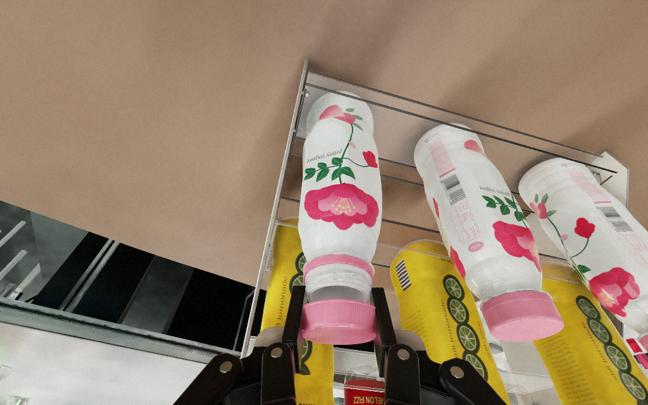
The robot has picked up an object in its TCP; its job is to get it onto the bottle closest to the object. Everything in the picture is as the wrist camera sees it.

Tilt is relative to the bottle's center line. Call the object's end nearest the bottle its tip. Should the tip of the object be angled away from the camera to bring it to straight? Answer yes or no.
yes
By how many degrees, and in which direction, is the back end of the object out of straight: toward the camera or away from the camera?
6°, away from the camera
